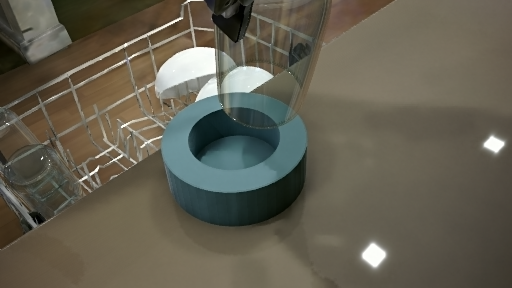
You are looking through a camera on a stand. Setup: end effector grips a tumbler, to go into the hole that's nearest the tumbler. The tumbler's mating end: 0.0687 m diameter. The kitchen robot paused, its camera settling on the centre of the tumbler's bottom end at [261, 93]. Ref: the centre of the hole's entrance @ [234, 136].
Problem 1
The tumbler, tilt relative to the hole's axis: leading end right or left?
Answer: Left

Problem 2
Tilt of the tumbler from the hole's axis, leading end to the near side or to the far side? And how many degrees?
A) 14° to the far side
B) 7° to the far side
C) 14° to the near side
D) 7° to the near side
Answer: A

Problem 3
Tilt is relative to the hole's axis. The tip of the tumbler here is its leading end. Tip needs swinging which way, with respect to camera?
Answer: Toward the camera.

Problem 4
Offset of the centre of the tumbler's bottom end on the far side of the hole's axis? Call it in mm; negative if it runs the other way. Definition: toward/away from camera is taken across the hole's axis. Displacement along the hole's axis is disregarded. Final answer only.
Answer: 11

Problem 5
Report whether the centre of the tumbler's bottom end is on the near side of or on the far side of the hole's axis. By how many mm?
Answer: 11 mm to the far side

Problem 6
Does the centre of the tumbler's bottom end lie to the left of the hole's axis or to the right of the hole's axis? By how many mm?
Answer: 23 mm right

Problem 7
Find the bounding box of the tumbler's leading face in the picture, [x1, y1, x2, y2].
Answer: [217, 61, 304, 129]

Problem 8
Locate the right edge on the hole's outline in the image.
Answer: [280, 133]

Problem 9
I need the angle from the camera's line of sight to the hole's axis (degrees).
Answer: 47

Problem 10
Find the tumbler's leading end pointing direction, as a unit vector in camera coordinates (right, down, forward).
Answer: [-0.07, 0.54, 0.84]

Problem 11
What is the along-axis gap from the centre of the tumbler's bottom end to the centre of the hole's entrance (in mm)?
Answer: 32

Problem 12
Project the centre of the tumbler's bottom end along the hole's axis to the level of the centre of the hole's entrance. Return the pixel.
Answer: [262, 125]
